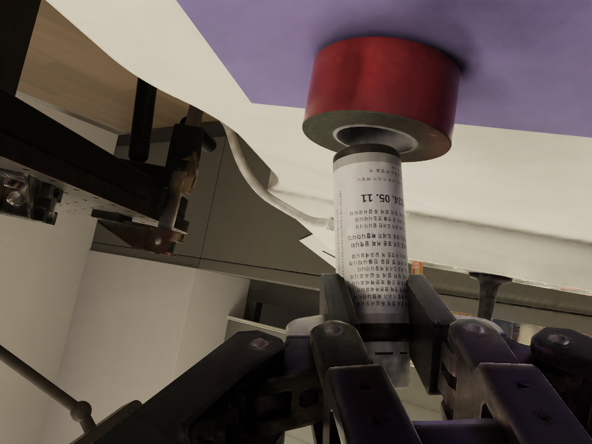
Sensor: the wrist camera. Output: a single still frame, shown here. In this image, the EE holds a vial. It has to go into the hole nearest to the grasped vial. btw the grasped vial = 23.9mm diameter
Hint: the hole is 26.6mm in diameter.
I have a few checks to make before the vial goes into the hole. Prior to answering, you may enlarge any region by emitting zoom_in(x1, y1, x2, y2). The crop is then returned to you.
zoom_in(170, 80, 510, 420)
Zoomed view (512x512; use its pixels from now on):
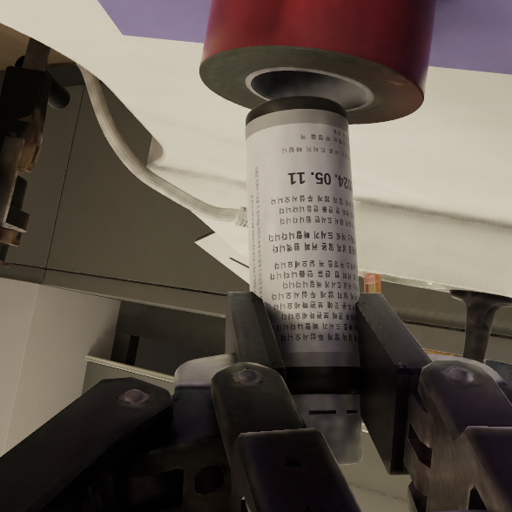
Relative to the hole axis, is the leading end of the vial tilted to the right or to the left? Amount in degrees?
Left, 11.4 degrees
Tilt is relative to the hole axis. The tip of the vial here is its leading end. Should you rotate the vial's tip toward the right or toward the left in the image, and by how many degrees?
Toward the right, 11.4°
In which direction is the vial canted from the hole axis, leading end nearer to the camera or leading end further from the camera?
Further
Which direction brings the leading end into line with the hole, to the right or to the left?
Right
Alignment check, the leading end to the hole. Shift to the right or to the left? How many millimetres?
Right, 2 mm
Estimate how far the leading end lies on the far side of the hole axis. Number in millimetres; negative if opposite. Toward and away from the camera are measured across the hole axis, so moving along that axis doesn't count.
2
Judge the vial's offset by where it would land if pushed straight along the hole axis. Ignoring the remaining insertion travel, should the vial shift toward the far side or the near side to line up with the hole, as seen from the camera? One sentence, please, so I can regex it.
It should shift toward the near side.
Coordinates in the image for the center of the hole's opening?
(308, 91)
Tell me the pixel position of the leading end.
(295, 112)
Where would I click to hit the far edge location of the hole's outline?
(305, 108)
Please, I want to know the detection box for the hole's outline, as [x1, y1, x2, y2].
[251, 70, 366, 110]
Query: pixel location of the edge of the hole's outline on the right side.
(367, 100)
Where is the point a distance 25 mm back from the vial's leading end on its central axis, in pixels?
(300, 216)
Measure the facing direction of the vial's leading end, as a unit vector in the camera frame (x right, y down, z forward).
[-0.01, -0.97, 0.24]
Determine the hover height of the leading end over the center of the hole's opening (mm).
5 mm
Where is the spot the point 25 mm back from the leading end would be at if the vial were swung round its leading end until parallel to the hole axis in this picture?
(278, 216)
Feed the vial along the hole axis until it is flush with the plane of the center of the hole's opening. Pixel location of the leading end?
(298, 93)
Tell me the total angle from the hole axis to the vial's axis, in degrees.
12.6 degrees
